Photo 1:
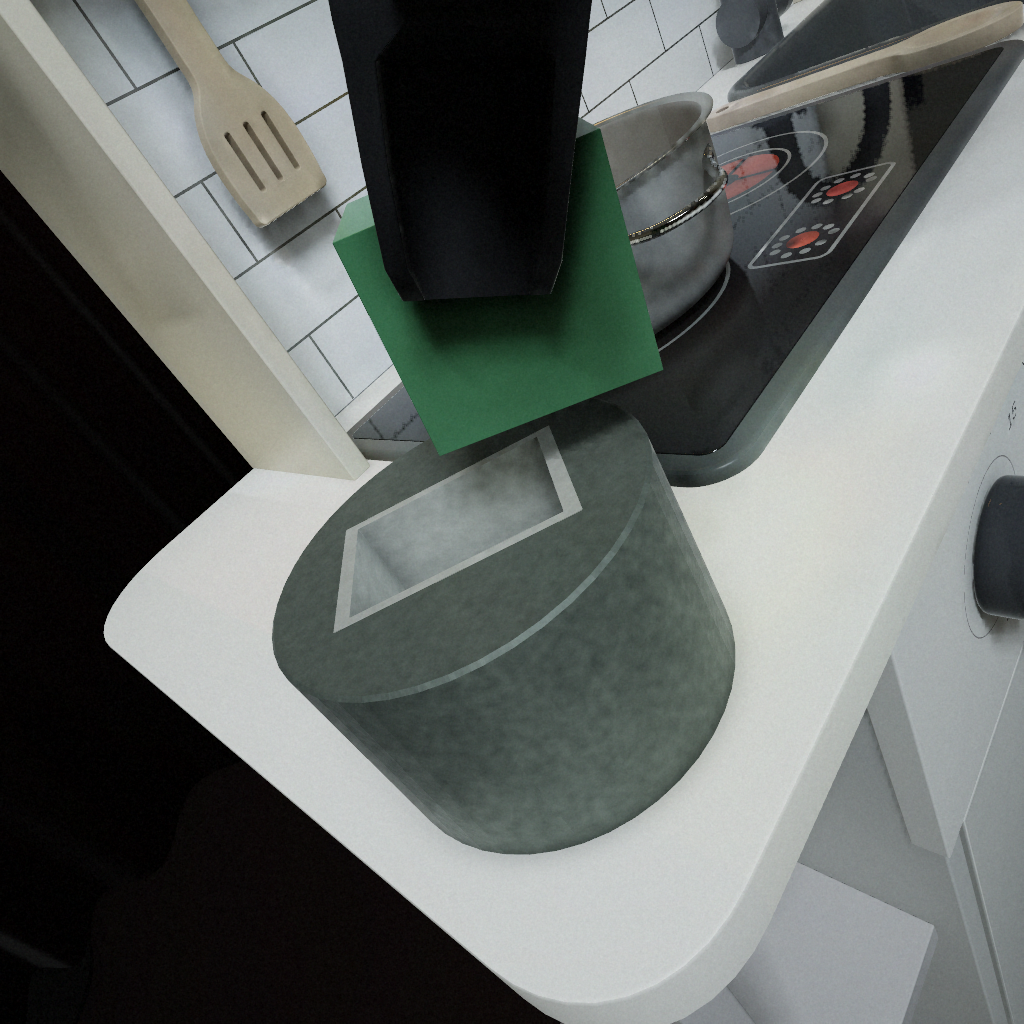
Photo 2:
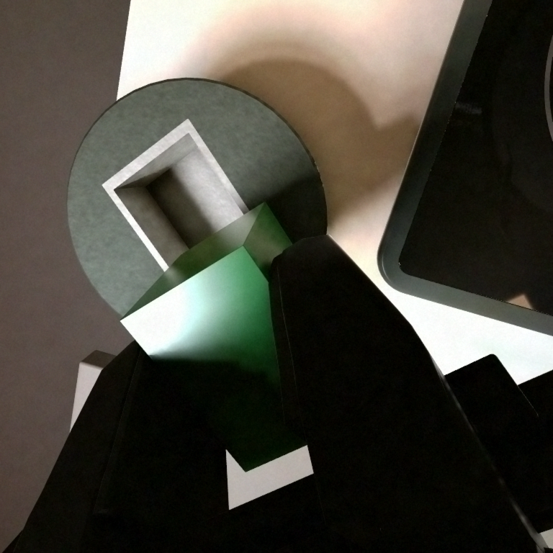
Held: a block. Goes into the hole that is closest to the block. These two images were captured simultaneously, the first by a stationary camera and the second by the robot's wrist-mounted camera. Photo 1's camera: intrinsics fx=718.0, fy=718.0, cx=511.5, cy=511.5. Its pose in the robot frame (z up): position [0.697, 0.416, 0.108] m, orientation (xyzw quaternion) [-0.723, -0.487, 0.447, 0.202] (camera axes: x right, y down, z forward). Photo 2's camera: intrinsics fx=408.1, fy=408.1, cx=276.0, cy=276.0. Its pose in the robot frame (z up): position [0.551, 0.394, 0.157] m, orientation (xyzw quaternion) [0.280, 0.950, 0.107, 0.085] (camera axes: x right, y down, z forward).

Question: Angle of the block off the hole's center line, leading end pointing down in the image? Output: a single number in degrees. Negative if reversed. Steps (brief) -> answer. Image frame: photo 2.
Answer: Leading end at (264, 291)
30 mm back along its center line: (249, 352)
If it were straight, that would be at (243, 336)
The difference has a component of 16.3 px down in the image
At about 4.91 px/mm, that's 16.3 / 4.91 = 3.3 mm
Its rear end leans asin(3.3 / 30) = 6° that way, so its leading end points up in the image
Final answer: -6
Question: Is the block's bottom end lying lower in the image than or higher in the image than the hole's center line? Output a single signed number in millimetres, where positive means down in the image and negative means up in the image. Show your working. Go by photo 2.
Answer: Leading end at (264, 291), hole at (192, 223)
Gap along the axis ≈ 11.7 mm
Pushed straight in, it lands at (269, 279)
Its miss has a component of 54.6 px down in the image
Scale that way ≈ 3.47 px/mm
Offset = 54.6 / 3.47 = 15.7 mm
Final answer: 15.7
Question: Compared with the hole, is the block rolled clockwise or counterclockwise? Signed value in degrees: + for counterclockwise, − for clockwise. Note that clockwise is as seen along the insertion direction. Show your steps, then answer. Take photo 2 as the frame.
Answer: Across its leading end, its midline runs from (221, 228) to (303, 347)
Matched to the hole, that would run from (219, 230) to (304, 346)
So it's rolled about 2° clockwise
Final answer: -2
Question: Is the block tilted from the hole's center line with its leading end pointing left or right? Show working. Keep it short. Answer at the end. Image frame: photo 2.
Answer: Leading end at (264, 291)
30 mm back along its center line: (249, 352)
If it were straight, that would be at (243, 336)
The difference has a component of 5.2 px right
At about 5.24 px/mm, that's 5.2 / 5.24 = 1.0 mm
Its rear end leans asin(1.0 / 30) = 2° that way, so its leading end points left
Final answer: Left
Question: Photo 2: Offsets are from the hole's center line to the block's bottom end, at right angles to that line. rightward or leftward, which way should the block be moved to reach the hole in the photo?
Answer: leftward
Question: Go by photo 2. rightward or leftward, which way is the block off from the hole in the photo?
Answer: rightward
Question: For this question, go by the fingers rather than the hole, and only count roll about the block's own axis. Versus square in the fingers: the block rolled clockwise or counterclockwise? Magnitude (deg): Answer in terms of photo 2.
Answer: Clockwise, 1°
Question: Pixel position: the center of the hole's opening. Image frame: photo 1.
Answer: (449, 521)
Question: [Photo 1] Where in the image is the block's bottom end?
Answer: (538, 381)
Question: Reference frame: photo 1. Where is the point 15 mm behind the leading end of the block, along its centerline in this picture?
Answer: (508, 303)
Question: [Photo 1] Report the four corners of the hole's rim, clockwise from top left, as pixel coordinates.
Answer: (357, 529), (536, 436), (563, 511), (349, 618)
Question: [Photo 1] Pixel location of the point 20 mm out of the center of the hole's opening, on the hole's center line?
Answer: (388, 433)
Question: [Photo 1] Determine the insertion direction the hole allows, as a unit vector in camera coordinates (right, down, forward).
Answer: [0.45, 0.73, 0.52]
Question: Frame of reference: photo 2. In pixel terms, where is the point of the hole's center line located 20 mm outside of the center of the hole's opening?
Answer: (166, 233)
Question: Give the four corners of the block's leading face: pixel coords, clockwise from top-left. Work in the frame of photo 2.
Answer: (180, 255), (265, 201), (345, 325), (263, 367)
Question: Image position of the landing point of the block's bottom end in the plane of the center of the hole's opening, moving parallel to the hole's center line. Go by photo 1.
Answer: (565, 433)
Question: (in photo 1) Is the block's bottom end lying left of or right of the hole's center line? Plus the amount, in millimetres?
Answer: Right, 26.3 mm
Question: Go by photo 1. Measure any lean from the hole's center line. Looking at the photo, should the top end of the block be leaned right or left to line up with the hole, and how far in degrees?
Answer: Left, 6°
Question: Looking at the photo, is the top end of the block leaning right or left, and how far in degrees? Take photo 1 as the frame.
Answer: Right, 6°
